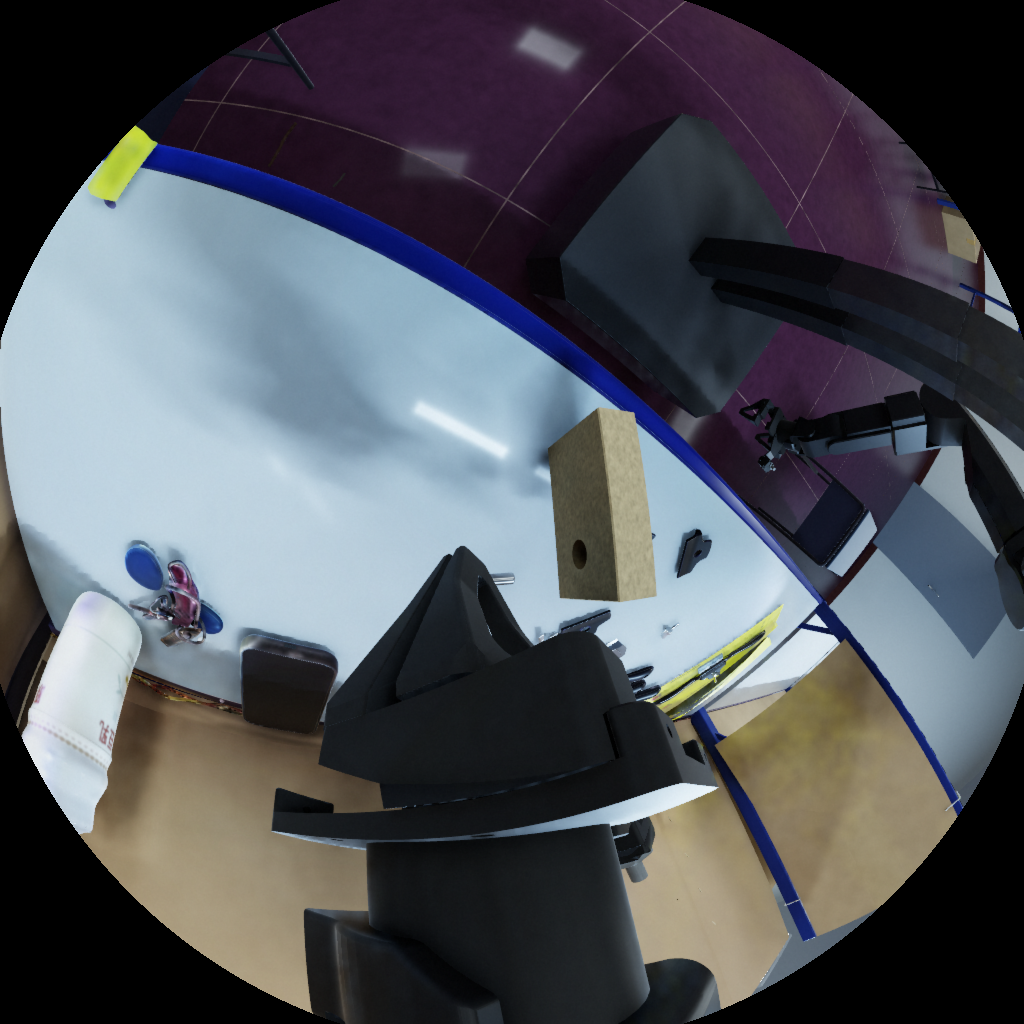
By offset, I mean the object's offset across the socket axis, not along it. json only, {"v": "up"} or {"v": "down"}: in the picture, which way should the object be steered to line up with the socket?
{"v": "up"}
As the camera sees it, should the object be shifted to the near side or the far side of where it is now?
the near side
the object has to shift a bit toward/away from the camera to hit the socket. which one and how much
toward, 5.5 mm
